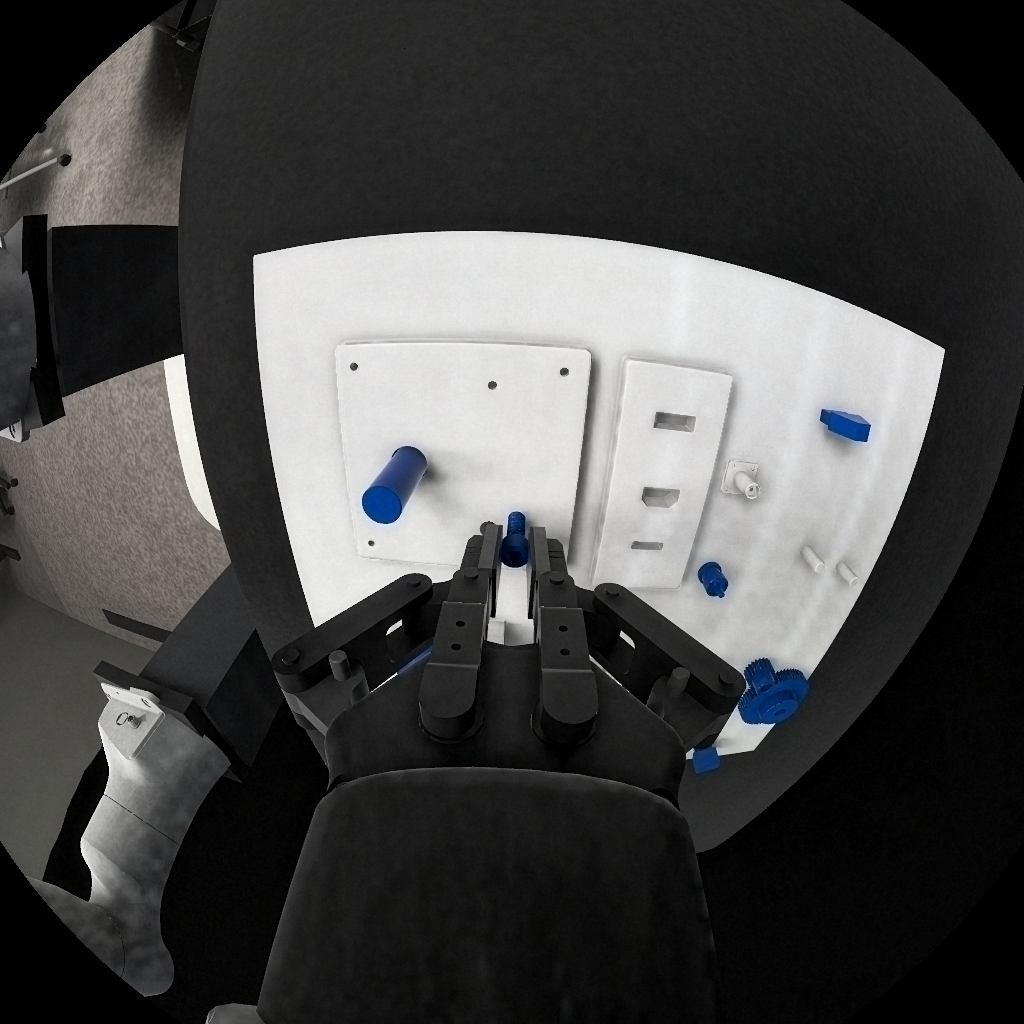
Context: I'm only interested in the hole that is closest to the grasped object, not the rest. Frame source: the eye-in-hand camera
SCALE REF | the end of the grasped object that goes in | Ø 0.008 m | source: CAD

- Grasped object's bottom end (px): (516, 518)
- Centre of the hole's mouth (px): (489, 529)
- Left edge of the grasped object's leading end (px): (508, 517)
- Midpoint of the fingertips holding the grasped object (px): (514, 553)
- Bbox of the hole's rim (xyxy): [480, 521, 498, 537]

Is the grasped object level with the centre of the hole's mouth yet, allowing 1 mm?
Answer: Yes
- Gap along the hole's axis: 1 mm
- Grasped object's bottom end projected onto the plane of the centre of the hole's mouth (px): (516, 517)
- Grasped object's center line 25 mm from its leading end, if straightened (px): (515, 547)

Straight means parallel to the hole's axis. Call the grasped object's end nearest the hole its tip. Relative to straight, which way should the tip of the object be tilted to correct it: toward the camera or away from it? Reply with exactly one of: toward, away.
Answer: away

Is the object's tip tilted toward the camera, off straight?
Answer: Yes.

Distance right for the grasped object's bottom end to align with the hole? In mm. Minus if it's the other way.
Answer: -12

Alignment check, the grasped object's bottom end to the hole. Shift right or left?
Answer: Left

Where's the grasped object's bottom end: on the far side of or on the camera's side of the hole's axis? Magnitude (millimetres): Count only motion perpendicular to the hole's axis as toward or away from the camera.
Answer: Camera's side, 9 mm

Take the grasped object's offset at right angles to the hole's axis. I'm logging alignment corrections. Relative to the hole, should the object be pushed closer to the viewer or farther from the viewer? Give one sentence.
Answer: It should be pushed farther from the viewer.
